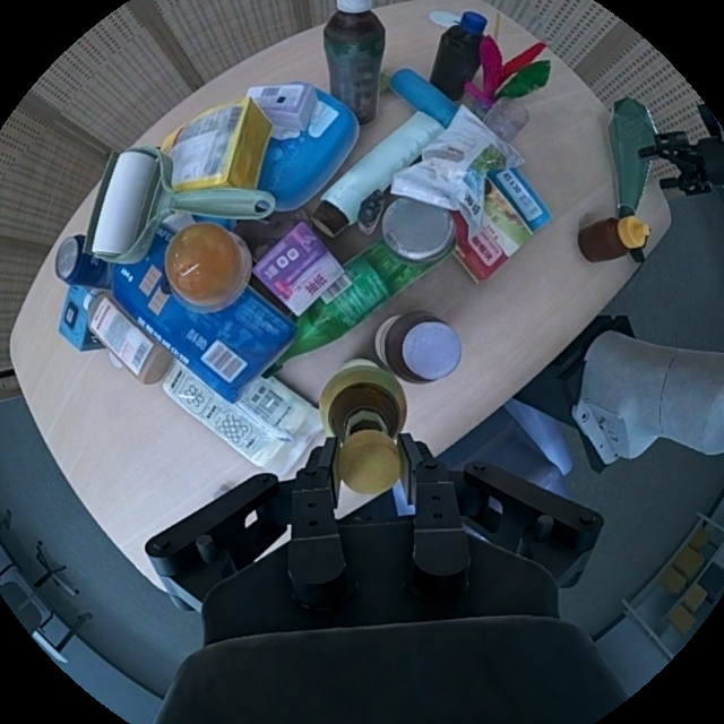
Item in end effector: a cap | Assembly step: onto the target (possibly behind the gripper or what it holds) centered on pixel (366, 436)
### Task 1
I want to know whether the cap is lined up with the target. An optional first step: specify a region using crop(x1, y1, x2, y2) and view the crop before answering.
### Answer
crop(320, 400, 440, 520)
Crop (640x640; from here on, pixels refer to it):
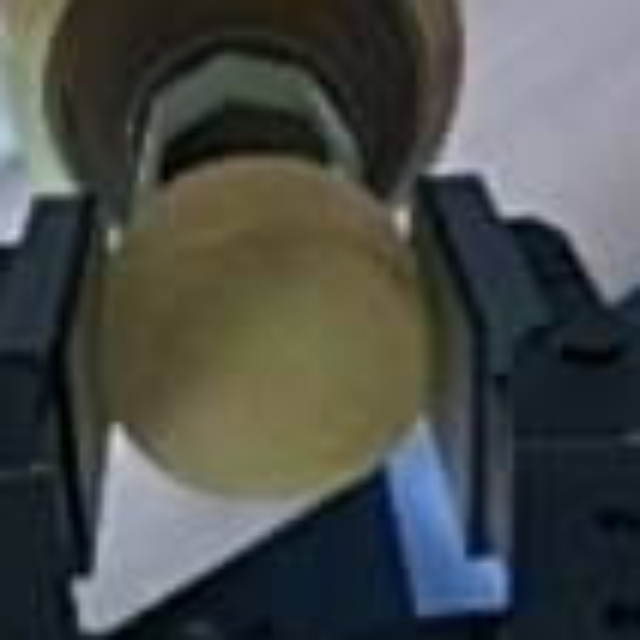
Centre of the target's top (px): (248, 192)
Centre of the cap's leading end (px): (261, 294)
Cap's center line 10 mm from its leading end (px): (265, 343)
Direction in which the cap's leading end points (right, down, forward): [-0.02, -0.16, 0.99]
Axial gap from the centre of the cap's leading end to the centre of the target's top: 23.5 mm
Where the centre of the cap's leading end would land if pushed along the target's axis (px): (252, 208)
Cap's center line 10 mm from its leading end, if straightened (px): (265, 338)
